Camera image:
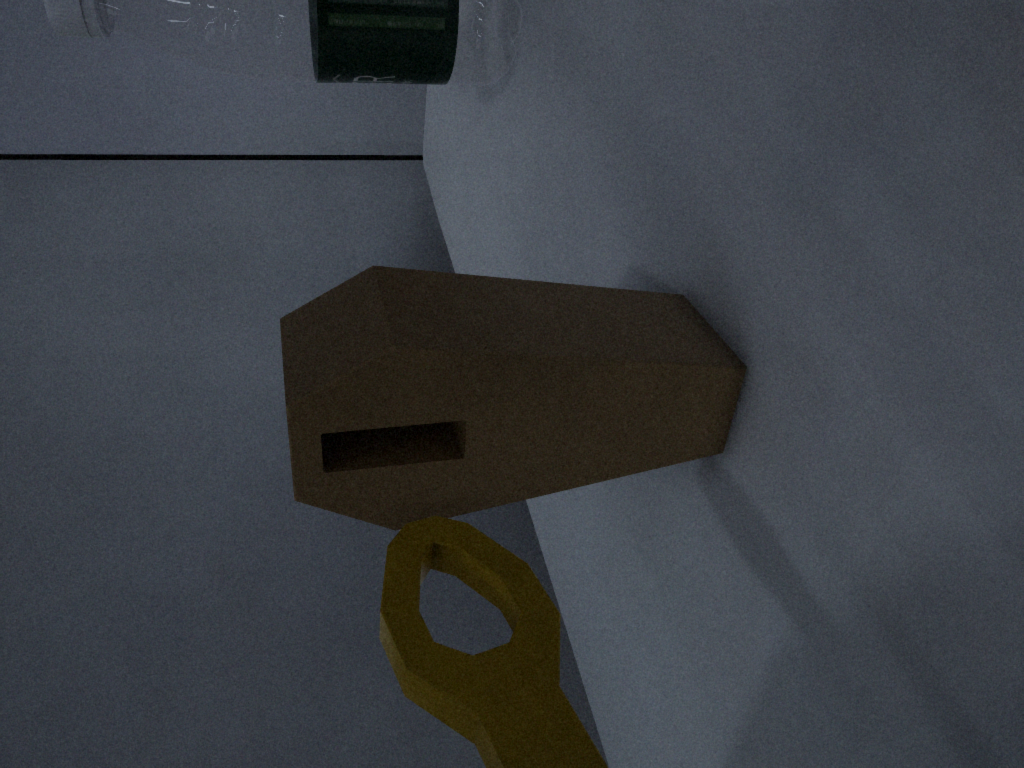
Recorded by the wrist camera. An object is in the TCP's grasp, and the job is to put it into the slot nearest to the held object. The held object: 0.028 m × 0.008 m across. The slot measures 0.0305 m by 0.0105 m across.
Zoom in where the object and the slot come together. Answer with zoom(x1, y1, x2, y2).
zoom(160, 278, 650, 768)
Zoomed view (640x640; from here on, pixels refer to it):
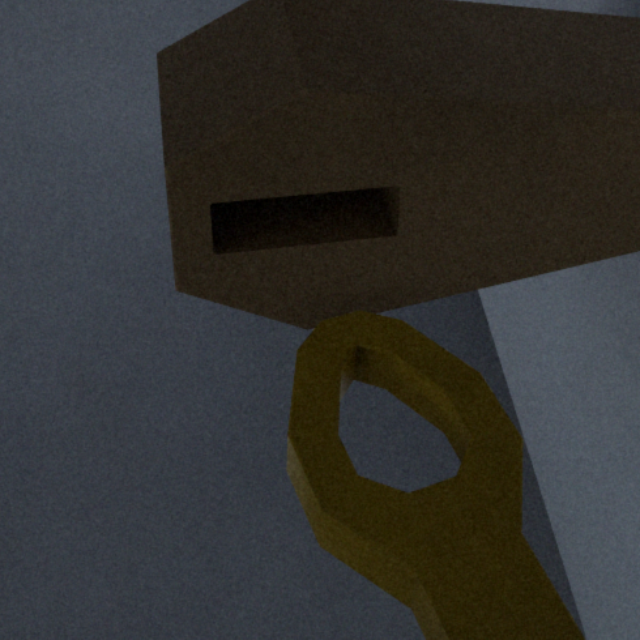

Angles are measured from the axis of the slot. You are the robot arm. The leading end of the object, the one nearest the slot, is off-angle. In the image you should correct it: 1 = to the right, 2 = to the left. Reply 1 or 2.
1

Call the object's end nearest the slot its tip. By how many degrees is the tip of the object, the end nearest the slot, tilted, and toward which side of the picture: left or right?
11.6° to the left

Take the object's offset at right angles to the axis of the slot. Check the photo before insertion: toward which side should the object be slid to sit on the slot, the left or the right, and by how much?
The left, 0.7 mm

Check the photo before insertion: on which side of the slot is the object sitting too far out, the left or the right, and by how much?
The right, 0.7 mm

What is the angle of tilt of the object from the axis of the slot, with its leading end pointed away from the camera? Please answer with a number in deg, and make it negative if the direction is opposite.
-5.2

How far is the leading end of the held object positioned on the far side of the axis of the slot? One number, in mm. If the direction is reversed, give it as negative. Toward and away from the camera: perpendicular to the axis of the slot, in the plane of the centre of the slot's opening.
1.7

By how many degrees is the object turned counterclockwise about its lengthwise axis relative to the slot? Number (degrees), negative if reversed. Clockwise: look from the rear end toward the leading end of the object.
-1.0
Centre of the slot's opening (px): (307, 220)
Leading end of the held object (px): (339, 333)
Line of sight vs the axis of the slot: 39.2°
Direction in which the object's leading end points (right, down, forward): [-0.45, -0.57, 0.69]
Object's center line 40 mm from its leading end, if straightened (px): (396, 573)
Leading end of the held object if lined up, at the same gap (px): (332, 326)
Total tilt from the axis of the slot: 12.7°
